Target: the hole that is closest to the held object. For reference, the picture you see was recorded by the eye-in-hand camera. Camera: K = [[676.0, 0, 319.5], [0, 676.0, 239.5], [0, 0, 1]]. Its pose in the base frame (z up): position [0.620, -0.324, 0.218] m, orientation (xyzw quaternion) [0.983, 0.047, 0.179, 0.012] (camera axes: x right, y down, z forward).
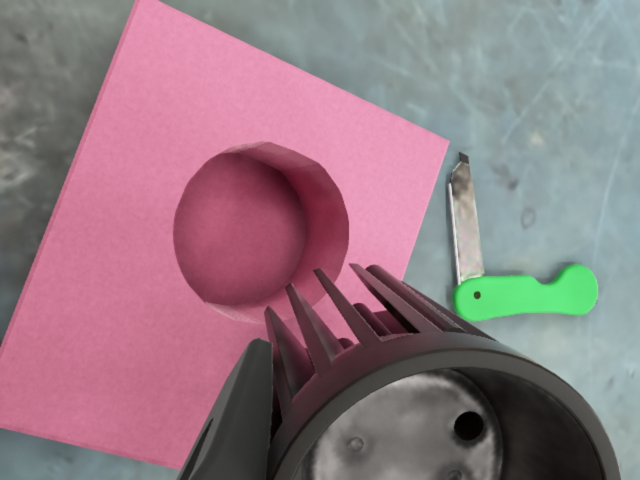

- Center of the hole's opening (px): (265, 233)
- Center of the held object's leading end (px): (342, 350)
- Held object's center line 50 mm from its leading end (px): (397, 445)
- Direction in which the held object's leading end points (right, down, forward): [-0.15, -0.15, 0.98]
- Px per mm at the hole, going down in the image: 3.9
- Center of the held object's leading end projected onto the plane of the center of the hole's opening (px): (313, 335)
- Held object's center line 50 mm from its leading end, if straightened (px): (455, 408)

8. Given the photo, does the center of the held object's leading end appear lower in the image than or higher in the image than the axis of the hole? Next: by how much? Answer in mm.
Lower, 21.4 mm

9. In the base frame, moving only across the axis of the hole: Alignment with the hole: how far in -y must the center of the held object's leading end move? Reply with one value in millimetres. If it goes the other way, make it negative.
-26.0

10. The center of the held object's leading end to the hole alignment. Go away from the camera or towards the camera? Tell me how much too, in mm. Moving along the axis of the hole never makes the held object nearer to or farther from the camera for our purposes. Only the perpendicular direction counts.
Towards, 21.7 mm

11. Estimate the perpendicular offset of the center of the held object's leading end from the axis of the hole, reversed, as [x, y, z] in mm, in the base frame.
[-15.9, 26.0, 0.0]

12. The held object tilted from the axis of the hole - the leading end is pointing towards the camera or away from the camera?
Away

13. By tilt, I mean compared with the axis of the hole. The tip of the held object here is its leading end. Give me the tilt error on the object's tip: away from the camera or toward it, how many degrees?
Away from the camera, 9°

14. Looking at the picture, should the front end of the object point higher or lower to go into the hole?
lower

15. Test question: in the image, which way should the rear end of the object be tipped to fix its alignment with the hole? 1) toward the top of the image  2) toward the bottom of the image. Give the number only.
1

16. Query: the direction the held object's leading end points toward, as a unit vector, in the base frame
[0.19, 0.13, -0.97]

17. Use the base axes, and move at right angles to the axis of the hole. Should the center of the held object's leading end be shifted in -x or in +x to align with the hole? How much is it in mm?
-x, 15.9 mm
